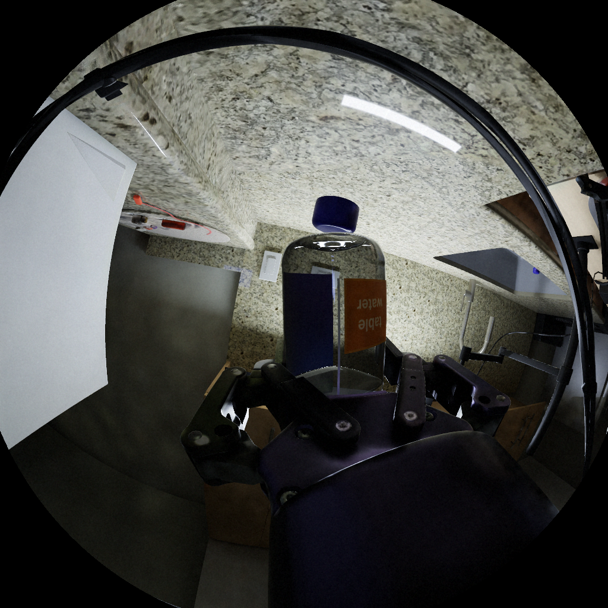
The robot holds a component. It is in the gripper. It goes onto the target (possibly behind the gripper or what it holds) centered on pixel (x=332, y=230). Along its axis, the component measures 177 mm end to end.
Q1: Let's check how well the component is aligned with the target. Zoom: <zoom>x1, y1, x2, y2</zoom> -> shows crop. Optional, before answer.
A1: <zoom>230, 210, 420, 400</zoom>
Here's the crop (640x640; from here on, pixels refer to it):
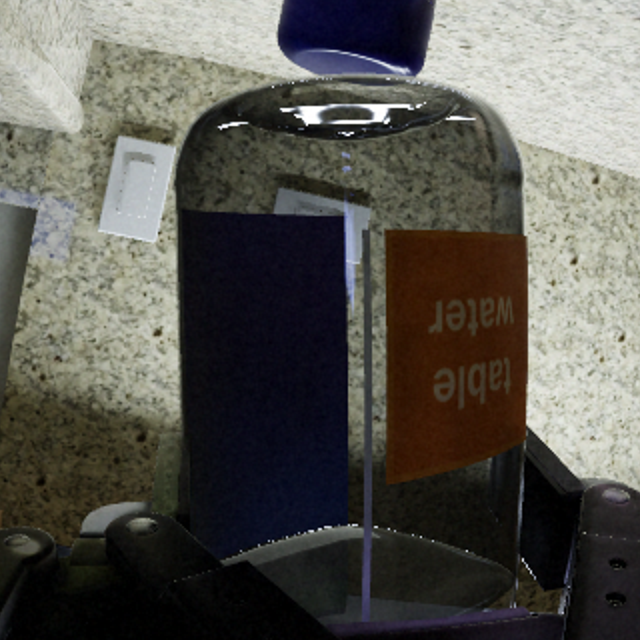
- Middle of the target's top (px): (346,69)
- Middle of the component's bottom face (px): (347,104)
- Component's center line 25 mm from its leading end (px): (351,227)
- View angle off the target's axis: 75°
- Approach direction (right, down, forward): [0.21, -0.98, -0.07]
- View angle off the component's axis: 78°
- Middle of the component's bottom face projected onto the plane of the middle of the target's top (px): (354,71)
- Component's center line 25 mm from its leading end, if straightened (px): (322,225)
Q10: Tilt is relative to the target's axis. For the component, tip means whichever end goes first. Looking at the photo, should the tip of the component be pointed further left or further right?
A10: It should be pointed further right.
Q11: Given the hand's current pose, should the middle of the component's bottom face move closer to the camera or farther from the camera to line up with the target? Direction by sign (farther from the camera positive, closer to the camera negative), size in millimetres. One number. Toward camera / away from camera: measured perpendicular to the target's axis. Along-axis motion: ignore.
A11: 0
